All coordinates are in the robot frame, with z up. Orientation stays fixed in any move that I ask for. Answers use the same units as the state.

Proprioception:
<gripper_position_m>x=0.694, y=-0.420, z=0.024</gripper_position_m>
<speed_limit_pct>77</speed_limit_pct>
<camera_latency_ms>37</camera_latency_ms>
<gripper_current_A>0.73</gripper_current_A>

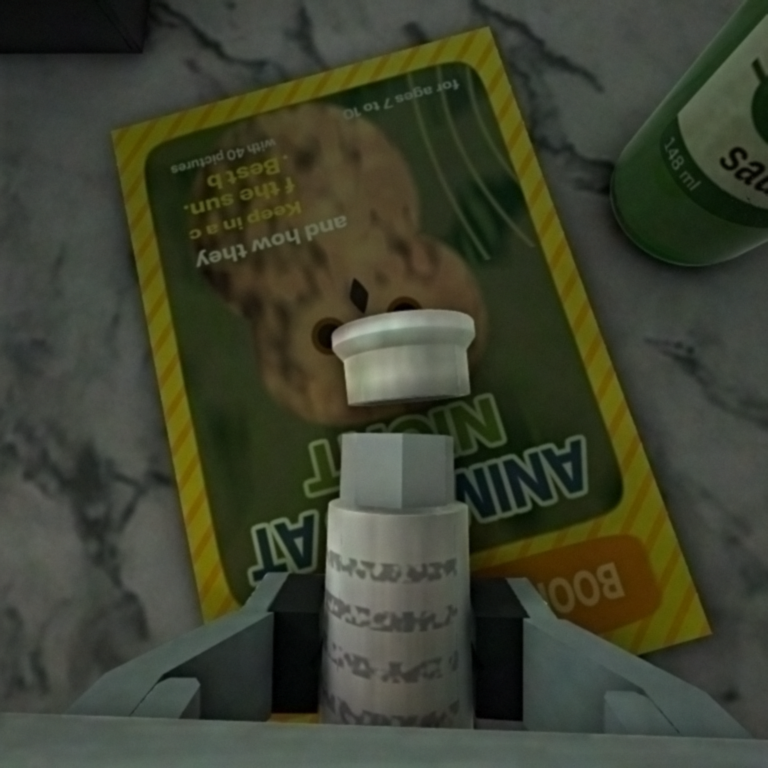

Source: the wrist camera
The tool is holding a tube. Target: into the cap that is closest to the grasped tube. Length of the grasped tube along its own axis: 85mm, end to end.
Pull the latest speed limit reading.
77%
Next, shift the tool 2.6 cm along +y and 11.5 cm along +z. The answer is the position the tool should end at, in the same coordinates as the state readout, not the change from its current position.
x=0.694, y=-0.394, z=0.139
